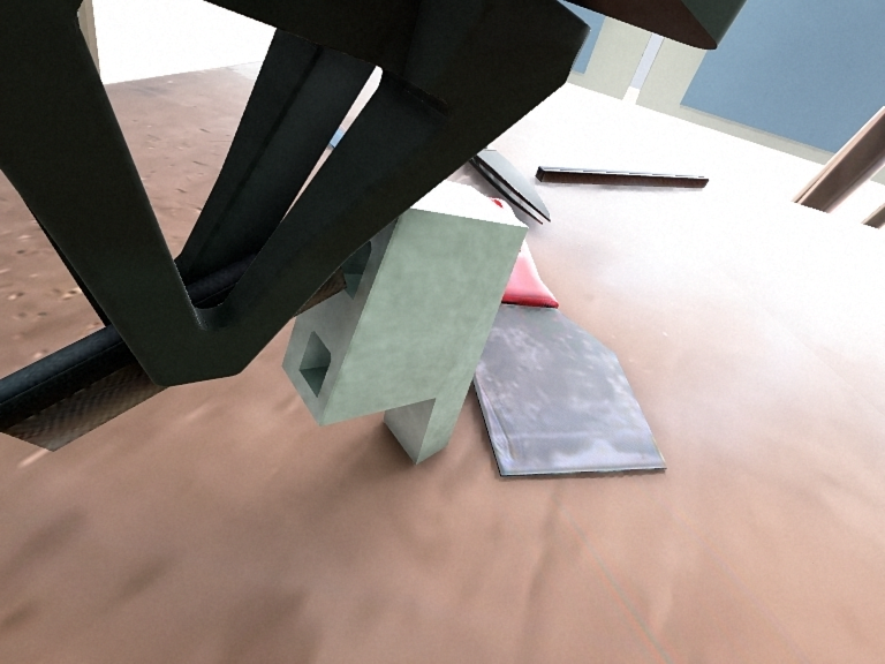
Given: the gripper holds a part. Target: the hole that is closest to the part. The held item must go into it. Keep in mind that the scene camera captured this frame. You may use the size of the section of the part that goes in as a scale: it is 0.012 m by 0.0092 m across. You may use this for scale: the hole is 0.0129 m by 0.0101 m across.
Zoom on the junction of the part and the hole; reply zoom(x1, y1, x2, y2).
zoom(280, 160, 430, 310)
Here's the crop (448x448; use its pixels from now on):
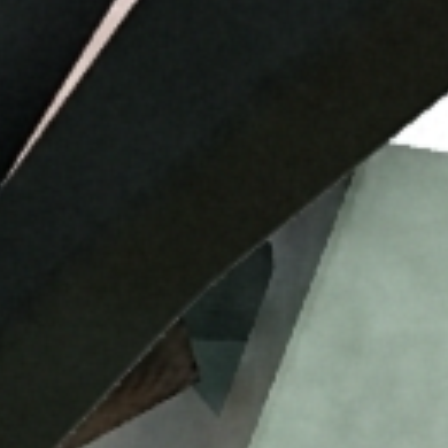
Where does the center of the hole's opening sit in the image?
[211, 298]
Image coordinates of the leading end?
[151, 282]
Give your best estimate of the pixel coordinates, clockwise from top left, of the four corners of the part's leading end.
[97, 177], [168, 267], [201, 381], [136, 296]
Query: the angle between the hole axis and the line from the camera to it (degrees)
56°
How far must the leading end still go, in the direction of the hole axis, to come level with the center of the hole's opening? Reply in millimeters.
3.9 mm
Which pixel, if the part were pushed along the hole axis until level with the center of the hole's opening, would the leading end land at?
[201, 285]
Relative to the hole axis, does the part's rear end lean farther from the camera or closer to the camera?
Farther
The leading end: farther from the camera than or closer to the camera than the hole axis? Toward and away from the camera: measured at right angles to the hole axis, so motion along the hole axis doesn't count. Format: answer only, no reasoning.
Farther
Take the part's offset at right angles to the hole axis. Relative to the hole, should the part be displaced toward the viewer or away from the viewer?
Toward the viewer
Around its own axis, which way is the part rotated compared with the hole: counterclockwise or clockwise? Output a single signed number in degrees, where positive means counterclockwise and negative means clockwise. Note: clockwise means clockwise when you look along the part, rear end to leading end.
-9
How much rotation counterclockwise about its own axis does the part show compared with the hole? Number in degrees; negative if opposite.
-9
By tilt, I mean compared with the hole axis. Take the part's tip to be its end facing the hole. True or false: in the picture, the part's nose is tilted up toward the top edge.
True
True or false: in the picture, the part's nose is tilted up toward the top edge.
True
